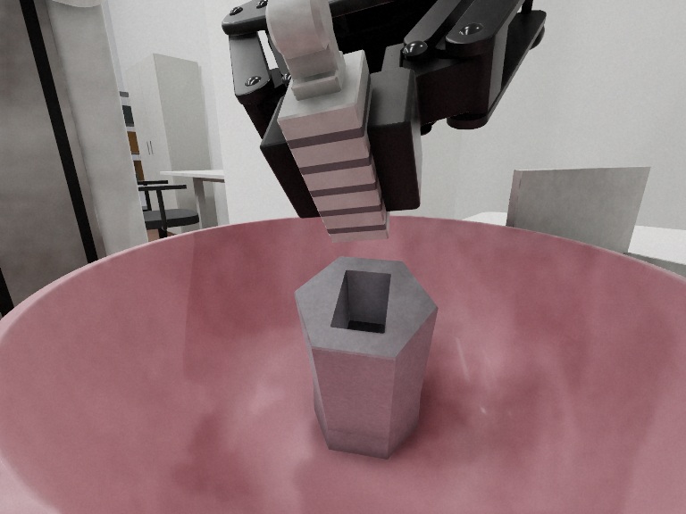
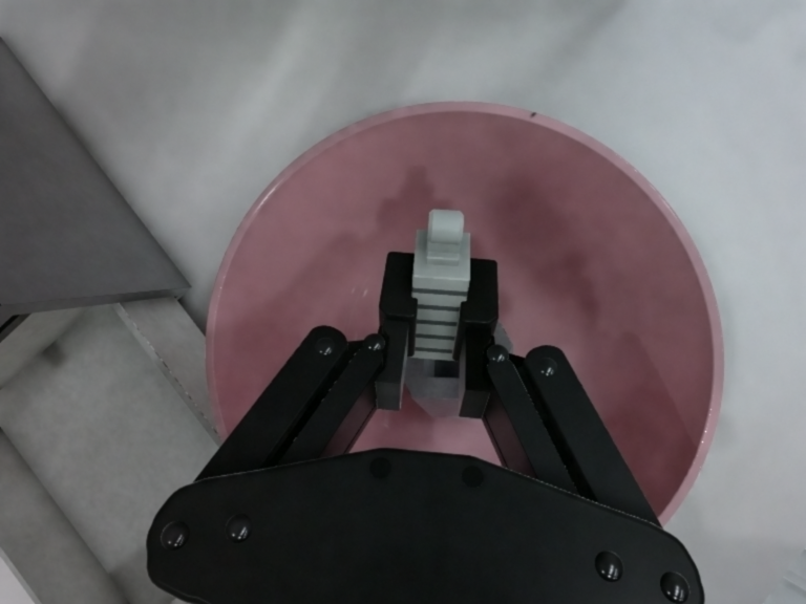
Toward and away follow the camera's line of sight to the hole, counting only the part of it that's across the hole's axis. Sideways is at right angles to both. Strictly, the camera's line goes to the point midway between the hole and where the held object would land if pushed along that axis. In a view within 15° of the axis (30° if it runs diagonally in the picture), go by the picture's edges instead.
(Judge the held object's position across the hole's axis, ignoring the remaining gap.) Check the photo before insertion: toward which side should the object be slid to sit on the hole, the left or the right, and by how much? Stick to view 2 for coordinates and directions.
The right, 1.4 mm
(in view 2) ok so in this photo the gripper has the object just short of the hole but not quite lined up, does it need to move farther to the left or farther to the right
farther to the right
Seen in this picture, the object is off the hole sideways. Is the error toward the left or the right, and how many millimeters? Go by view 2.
Toward the left, 1.4 mm
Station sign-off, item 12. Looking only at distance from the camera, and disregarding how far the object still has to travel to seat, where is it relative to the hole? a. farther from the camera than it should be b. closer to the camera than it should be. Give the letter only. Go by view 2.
b
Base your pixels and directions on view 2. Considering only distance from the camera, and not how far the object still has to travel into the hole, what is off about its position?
It is too close to the camera
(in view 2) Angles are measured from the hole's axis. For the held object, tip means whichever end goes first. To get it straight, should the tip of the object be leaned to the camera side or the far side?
Lean it 14° to the far side.
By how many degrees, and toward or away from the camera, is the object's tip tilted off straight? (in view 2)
14 degrees, toward the camera.
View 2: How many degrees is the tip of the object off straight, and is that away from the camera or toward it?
14°, toward the camera
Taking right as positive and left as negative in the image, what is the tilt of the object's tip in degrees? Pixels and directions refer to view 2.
-17°
